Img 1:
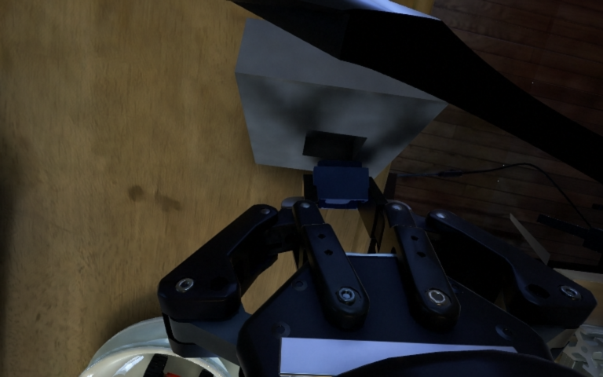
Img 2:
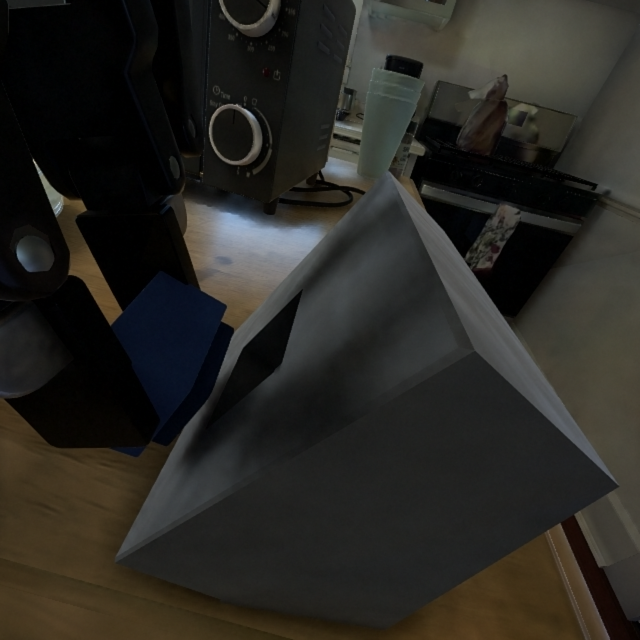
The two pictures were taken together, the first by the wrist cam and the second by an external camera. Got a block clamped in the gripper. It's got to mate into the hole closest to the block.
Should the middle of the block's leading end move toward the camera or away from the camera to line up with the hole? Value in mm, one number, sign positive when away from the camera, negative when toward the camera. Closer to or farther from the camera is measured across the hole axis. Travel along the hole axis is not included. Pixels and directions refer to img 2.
-6
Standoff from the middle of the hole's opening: 7 mm
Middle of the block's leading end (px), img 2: [202, 384]
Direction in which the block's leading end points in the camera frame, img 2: [0.79, 0.50, 0.36]
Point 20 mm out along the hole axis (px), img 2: [192, 311]
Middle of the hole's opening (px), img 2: [257, 354]
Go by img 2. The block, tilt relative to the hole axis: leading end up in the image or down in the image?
Up
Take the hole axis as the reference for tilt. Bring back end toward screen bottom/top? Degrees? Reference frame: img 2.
Toward screen top, 6°
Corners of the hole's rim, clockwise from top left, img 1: [307, 129], [367, 137], [352, 161], [302, 155]
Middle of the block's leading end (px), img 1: [337, 167]
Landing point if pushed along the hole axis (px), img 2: [223, 396]
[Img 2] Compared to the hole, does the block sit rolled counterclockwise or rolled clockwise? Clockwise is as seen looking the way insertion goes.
Counterclockwise
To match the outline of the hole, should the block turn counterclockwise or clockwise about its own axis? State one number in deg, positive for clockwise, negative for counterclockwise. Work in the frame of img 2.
3
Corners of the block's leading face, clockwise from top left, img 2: [237, 324], [210, 397], [164, 451], [197, 375]
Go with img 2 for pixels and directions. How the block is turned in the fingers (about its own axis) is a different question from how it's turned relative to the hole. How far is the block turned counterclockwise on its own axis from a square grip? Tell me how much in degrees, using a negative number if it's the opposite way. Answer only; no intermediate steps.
2
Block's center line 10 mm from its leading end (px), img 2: [166, 368]
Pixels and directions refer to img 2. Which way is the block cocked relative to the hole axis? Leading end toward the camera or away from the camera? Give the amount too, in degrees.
Away, 1 deg
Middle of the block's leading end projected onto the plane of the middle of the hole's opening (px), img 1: [337, 158]
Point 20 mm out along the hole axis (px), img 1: [329, 178]
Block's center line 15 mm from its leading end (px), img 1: [337, 190]
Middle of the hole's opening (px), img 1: [331, 147]
